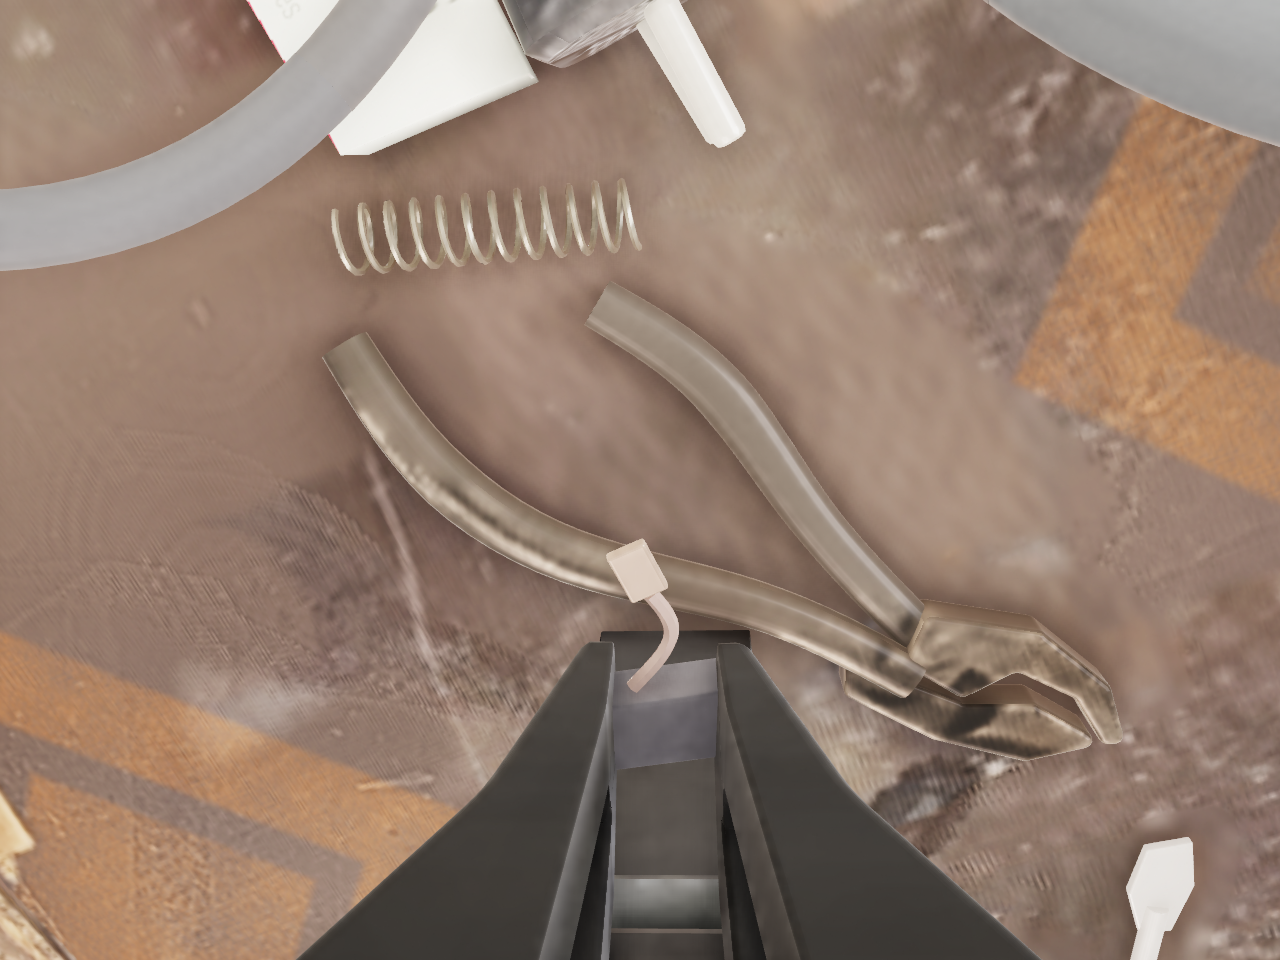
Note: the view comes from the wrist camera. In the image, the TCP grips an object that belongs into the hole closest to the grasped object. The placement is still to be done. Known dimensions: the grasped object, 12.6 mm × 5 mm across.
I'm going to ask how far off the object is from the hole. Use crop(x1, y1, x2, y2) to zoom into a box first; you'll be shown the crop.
crop(370, 260, 1070, 960)
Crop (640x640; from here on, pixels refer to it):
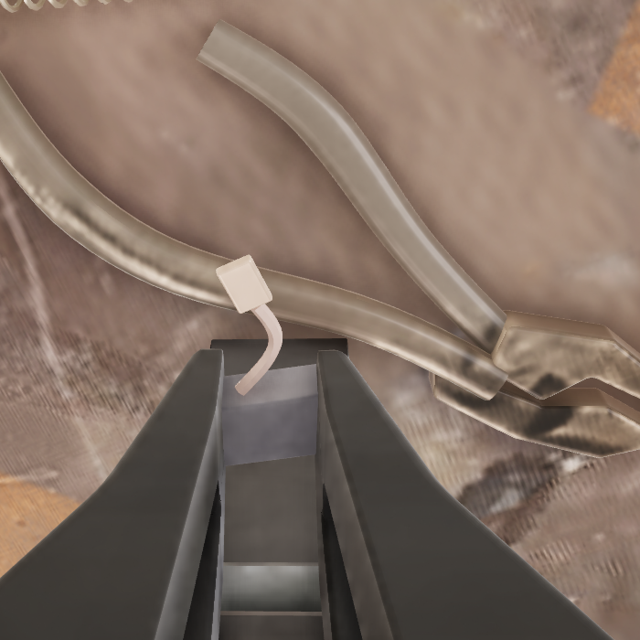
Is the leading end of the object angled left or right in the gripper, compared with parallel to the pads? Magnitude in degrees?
right, 1.6°
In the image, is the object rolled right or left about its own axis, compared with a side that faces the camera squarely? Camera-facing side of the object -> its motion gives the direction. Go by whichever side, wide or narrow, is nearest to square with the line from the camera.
right
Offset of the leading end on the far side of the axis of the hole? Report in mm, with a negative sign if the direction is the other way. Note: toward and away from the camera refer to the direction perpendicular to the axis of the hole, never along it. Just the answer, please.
0
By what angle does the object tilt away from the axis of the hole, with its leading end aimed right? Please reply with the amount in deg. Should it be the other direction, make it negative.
0.4
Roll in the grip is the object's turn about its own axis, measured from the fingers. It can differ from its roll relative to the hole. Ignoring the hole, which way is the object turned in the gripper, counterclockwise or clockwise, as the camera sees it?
It's turned counterclockwise in the gripper.
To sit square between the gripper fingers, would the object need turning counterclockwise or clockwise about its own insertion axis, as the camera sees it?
Clockwise
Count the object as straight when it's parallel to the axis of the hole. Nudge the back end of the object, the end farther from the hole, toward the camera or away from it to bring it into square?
Away from it
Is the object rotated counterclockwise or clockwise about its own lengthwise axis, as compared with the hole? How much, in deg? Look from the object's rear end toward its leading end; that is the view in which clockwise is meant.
counterclockwise, 10.2°
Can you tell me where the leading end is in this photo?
[270, 445]
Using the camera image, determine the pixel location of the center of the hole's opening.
[276, 587]
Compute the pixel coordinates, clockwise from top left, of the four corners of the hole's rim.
[216, 565], [338, 566], [340, 611], [211, 610]
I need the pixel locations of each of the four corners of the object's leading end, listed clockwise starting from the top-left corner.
[216, 436], [316, 422], [325, 454], [221, 469]
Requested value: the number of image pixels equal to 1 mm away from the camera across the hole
5.5
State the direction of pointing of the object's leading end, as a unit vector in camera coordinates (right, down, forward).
[0.04, 0.81, 0.58]
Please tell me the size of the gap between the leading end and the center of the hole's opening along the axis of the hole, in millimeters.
21 mm
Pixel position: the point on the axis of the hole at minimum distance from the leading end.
[272, 443]
